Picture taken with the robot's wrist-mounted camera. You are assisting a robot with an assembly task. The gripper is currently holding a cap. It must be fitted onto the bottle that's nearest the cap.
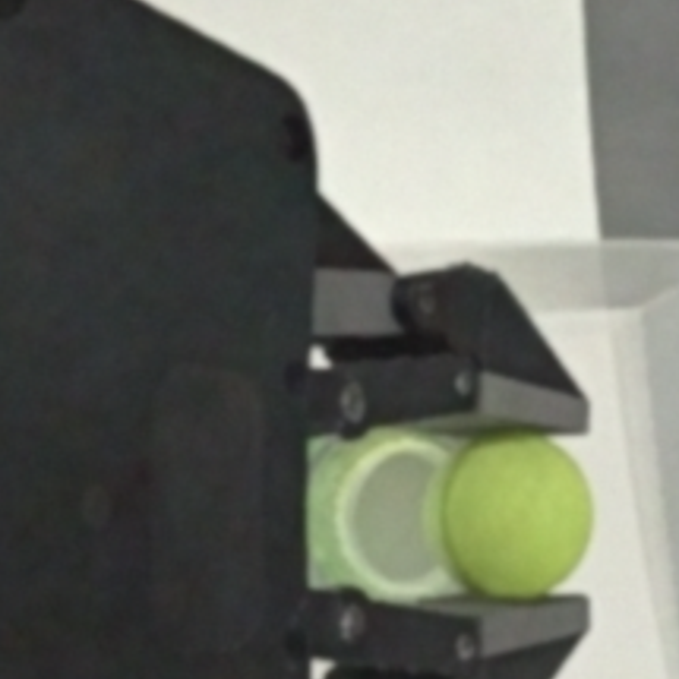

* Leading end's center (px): (499, 516)
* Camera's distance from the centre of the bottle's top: 17.4 cm
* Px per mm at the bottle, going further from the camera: 5.1
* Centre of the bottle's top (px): (420, 518)
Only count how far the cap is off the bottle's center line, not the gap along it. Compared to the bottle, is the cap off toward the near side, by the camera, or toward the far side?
Toward the far side, 14.4 mm.
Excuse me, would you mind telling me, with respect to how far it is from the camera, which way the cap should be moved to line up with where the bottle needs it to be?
Nearer the camera
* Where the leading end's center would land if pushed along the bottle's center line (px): (492, 515)
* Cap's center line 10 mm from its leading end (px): (517, 515)
